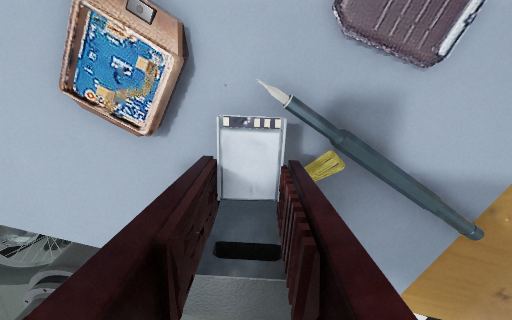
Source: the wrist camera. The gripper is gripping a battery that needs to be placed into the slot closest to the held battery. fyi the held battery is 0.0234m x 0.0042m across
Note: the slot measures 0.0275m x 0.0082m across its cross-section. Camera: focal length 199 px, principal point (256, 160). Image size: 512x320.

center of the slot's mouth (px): (247, 250)
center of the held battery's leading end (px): (249, 200)
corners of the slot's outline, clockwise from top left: (215, 240), (281, 244), (283, 261), (211, 257)
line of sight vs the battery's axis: 63°
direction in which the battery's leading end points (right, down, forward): [-0.04, 0.96, 0.28]
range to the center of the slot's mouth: 8.8 cm
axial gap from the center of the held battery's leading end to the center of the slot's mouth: 21.0 mm
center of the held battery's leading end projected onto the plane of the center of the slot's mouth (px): (247, 241)
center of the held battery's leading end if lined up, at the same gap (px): (249, 208)
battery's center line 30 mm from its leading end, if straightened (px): (251, 121)
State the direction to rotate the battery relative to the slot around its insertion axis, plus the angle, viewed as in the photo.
clockwise, 3°
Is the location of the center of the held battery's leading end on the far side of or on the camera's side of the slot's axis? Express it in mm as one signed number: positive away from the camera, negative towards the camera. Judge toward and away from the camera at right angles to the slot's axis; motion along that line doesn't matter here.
4.8
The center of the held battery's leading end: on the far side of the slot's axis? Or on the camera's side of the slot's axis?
far side
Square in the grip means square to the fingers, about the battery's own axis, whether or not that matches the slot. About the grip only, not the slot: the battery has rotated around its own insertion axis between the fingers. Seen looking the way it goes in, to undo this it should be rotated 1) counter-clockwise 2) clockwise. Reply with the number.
2
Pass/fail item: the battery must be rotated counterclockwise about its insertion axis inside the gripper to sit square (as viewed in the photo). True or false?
False
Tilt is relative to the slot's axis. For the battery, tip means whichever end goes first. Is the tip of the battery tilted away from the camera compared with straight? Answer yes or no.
no
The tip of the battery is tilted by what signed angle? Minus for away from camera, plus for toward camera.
+9°
